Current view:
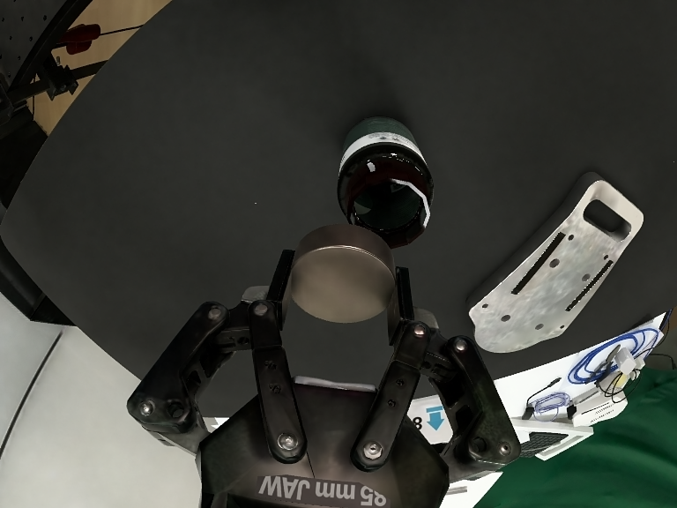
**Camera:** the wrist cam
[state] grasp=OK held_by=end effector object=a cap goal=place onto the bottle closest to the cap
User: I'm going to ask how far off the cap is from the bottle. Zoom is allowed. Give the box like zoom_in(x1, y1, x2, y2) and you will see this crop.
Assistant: zoom_in(240, 80, 540, 380)
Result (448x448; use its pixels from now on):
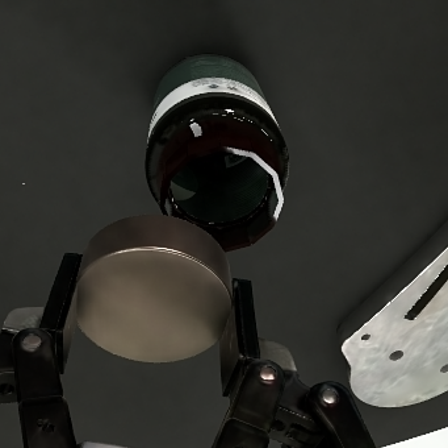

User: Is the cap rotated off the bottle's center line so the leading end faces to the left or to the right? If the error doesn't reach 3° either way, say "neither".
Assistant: neither

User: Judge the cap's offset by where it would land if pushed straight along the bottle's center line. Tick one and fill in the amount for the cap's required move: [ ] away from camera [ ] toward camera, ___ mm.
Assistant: Toward camera, 14 mm

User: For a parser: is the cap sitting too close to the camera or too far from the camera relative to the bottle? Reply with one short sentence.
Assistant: It is too far from the camera.

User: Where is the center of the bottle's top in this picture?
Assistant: (222, 203)

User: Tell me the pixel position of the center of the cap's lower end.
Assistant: (154, 276)

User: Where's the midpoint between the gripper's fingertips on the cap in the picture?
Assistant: (153, 282)

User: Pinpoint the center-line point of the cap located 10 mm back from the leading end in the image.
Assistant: (152, 296)

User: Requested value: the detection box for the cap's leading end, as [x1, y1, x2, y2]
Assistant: [80, 213, 230, 327]

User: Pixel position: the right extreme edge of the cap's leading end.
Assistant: (230, 276)

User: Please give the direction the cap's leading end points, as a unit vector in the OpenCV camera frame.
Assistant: [0.07, -0.64, 0.77]

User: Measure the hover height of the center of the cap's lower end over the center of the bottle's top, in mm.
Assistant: 26 mm

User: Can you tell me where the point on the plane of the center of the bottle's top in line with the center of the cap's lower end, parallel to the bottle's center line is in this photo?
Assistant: (157, 234)
